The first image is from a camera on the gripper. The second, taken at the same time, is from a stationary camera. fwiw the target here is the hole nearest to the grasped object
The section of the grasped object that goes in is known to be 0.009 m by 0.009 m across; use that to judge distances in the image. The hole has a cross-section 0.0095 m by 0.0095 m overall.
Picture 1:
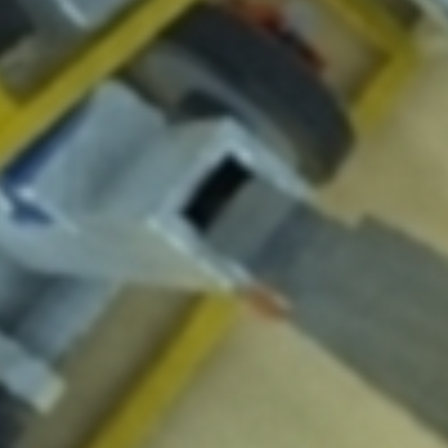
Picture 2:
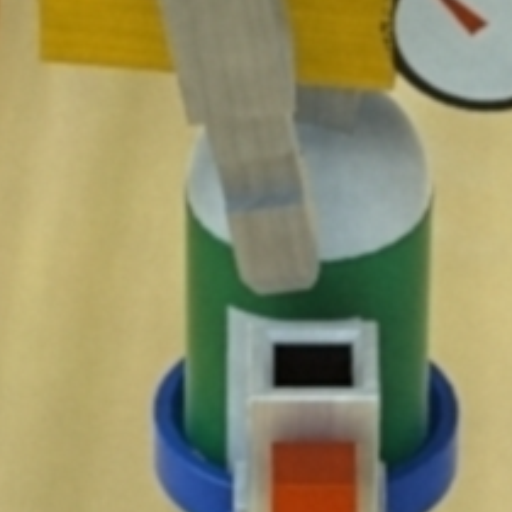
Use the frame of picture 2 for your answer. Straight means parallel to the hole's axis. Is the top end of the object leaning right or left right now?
Left
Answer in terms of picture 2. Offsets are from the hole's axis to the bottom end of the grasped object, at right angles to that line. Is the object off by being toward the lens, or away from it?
Away from the lens, 1.3 mm.
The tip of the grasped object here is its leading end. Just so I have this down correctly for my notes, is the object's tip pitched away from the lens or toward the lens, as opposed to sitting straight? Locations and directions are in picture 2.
Away
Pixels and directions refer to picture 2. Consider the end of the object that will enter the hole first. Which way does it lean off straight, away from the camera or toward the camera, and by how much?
Away from the camera, 9°
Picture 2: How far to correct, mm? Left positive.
-3.4 mm
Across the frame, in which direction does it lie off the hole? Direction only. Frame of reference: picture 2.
left
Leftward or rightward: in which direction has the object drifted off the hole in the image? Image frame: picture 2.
Leftward
